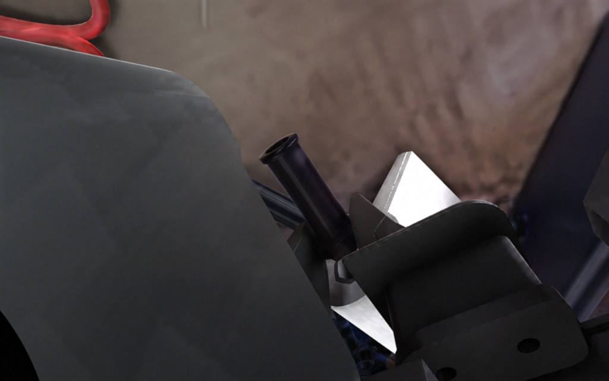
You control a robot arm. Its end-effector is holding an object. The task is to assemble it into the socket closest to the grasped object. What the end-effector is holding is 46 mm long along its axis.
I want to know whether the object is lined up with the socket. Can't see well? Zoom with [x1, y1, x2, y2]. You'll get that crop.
[190, 80, 420, 310]
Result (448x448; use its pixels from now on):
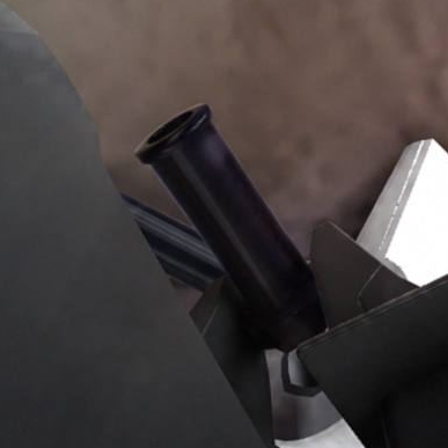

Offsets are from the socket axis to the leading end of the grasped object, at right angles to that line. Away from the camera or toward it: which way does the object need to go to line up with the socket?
away

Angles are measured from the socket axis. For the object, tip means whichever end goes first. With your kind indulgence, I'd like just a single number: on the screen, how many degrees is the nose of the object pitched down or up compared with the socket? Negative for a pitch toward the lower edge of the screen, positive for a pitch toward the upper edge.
-14°

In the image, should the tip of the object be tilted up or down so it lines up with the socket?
up

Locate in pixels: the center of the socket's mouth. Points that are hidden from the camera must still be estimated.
(324, 343)

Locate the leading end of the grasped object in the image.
(304, 320)

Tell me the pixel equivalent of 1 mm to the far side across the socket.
2.6

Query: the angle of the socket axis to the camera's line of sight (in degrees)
58 degrees

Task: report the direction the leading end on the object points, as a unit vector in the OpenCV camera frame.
[0.54, 0.78, 0.31]

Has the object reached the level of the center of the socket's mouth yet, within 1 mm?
no

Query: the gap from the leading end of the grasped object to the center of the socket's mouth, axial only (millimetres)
9.8 mm

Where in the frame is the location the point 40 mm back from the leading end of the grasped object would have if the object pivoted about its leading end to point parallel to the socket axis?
(148, 194)

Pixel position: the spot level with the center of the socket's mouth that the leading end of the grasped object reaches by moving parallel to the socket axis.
(337, 347)
